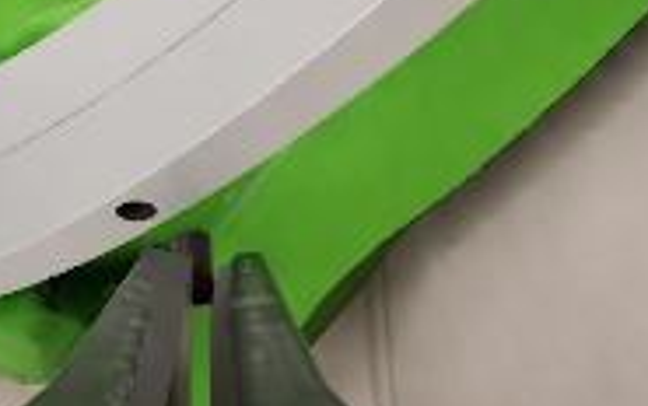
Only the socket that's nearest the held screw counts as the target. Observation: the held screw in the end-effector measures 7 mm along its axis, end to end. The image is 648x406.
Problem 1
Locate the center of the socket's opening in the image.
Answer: (136, 211)

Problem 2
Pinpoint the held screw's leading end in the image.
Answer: (192, 240)

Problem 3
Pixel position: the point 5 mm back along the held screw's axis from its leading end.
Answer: (193, 280)

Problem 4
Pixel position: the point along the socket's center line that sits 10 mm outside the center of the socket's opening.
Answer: (135, 297)

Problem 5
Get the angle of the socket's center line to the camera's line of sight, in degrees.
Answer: 61

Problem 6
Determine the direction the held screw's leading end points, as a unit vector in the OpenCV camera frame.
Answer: [-0.02, -0.75, 0.67]

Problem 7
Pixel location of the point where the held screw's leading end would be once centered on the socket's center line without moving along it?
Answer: (136, 226)

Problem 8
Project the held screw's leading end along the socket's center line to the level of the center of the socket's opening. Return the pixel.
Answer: (192, 225)

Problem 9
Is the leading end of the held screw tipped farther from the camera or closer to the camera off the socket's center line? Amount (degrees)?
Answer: 6° farther

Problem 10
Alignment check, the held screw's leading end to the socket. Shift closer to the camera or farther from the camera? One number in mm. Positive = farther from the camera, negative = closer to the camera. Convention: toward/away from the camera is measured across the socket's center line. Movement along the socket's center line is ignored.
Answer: -3.2

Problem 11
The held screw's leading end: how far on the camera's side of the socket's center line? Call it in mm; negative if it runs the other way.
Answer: -3.2

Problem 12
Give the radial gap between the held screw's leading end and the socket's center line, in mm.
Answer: 6.8
